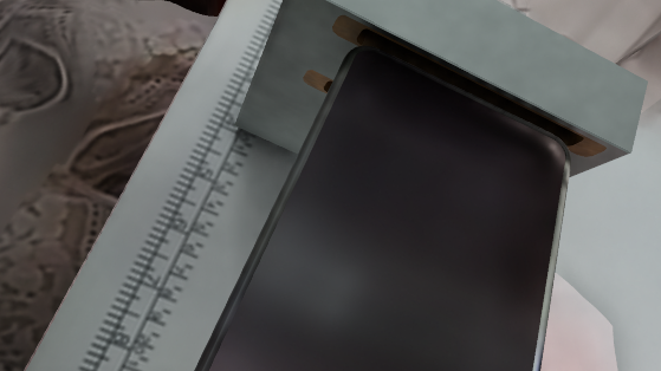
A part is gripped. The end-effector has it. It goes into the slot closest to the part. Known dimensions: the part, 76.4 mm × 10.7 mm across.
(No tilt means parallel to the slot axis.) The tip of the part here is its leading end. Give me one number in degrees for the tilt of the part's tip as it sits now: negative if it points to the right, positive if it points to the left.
+2°

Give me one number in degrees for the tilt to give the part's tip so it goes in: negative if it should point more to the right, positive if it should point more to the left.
-2°

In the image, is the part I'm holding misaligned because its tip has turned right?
No

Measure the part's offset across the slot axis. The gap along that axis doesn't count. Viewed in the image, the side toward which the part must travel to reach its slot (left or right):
Right

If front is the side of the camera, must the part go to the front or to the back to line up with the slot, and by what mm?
To the front, 3.6 mm.

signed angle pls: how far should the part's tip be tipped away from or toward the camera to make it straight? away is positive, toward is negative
-16°

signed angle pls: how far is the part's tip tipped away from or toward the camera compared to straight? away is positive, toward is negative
+16°

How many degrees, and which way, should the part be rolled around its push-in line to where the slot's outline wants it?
3° clockwise.
